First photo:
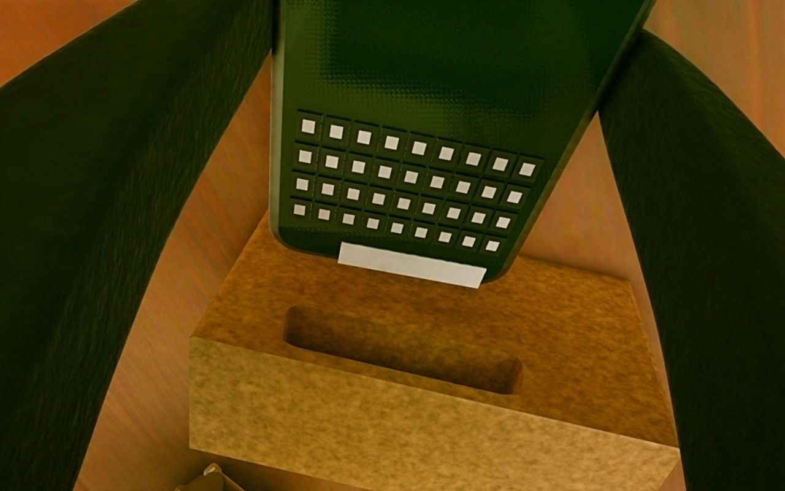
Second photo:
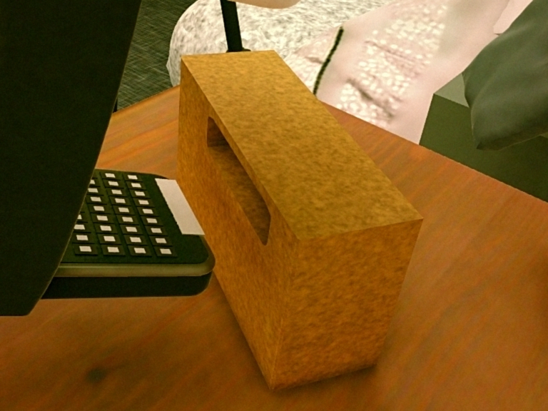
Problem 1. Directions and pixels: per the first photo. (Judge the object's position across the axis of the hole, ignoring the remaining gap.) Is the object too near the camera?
No

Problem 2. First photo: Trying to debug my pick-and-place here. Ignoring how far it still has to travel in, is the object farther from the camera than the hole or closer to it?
Farther

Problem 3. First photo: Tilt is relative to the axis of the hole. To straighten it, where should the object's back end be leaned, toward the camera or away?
It should be leaned away from the camera.

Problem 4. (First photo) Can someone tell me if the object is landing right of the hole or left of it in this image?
It's landing left of it.

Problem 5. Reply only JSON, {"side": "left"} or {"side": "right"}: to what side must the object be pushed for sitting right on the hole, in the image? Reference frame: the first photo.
{"side": "right"}

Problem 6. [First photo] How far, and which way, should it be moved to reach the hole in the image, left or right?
8 mm right

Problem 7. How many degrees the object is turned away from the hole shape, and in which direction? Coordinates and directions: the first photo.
4.9° counterclockwise
